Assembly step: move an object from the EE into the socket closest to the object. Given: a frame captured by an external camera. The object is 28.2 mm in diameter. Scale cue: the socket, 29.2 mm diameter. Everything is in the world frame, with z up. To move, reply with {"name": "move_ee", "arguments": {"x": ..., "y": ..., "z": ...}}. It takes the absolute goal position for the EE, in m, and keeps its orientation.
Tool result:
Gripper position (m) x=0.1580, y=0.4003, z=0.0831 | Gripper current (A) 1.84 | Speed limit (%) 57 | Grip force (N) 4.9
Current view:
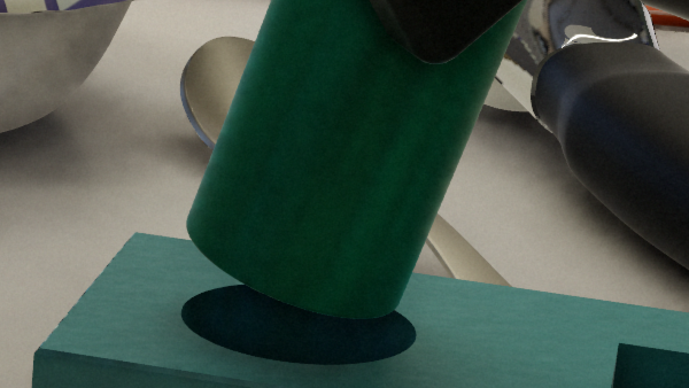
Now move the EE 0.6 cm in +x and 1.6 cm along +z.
{"name": "move_ee", "arguments": {"x": 0.1640, "y": 0.4003, "z": 0.0991}}

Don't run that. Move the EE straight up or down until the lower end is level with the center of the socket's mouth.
{"name": "move_ee", "arguments": {"x": 0.1580, "y": 0.4003, "z": 0.0763}}

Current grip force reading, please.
4.9 N
